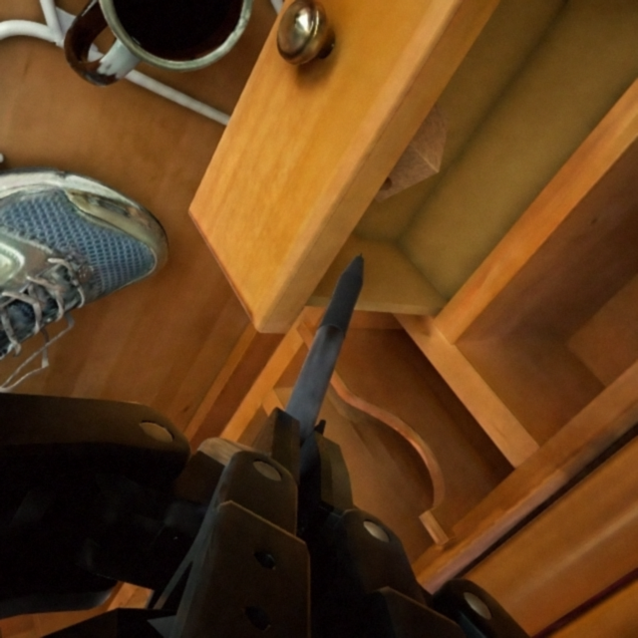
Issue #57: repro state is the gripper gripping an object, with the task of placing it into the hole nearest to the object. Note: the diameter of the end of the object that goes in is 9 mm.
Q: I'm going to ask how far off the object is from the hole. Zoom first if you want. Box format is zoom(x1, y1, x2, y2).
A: zoom(270, 130, 480, 340)
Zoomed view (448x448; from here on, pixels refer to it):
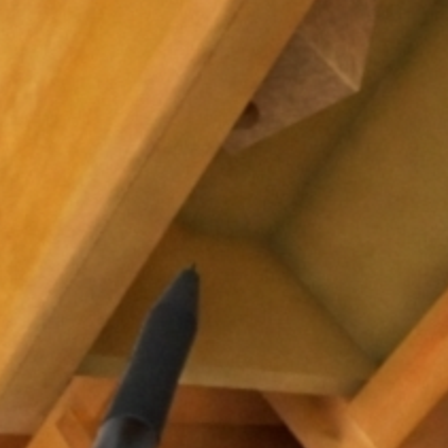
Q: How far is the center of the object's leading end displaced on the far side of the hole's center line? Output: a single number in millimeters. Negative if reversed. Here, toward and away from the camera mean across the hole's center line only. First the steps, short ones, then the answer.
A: Leading end at (194, 264), hole at (235, 113)
Gap along the axis ≈ 39.8 mm
Pushed straight in, it lands at (237, 100)
Its miss has a component of 12.9 px to the near side
Scale that way ≈ 3.58 px/mm
Offset = 12.9 / 3.58 = 3.6 mm
Answer: -3.6
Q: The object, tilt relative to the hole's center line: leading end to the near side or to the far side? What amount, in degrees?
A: far side, 22°
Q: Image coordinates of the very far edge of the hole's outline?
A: (231, 129)
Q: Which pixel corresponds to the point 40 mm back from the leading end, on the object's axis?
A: (148, 397)
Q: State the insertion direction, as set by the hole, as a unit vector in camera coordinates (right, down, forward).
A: [0.25, -0.85, 0.46]
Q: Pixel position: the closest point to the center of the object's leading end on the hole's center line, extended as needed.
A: (192, 275)
